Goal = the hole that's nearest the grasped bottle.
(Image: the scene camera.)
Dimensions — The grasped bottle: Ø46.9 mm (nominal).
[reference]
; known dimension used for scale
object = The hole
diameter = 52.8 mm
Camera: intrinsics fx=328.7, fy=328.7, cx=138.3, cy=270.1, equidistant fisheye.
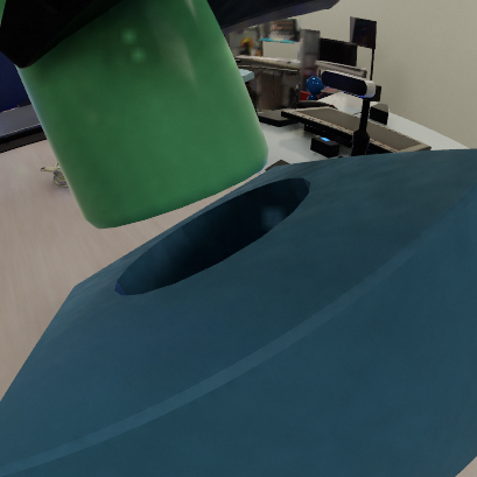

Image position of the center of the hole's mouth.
[208, 229]

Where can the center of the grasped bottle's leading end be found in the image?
[177, 188]

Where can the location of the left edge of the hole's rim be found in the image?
[116, 282]

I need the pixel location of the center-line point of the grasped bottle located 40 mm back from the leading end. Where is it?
[114, 40]

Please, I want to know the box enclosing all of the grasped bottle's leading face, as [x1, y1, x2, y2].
[90, 157, 268, 230]

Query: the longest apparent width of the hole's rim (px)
222 px

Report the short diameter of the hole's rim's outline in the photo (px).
51 px

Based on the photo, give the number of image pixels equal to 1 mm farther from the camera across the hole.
0.9

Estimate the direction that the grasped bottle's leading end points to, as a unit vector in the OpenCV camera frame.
[0.38, 0.86, 0.33]

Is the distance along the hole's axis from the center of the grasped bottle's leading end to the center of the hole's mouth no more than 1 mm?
no

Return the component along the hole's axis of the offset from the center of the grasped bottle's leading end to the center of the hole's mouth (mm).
12.1 mm

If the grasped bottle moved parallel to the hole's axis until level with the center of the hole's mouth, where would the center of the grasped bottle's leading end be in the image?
[202, 230]

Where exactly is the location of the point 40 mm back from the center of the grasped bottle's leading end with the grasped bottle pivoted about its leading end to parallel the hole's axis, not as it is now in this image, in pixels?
[92, 58]

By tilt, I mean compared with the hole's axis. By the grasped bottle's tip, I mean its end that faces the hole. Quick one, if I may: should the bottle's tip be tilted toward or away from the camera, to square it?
Toward

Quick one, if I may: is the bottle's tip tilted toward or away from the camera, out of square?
Away

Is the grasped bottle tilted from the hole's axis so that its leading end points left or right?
left

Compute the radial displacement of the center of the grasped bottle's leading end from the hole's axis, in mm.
3.1 mm
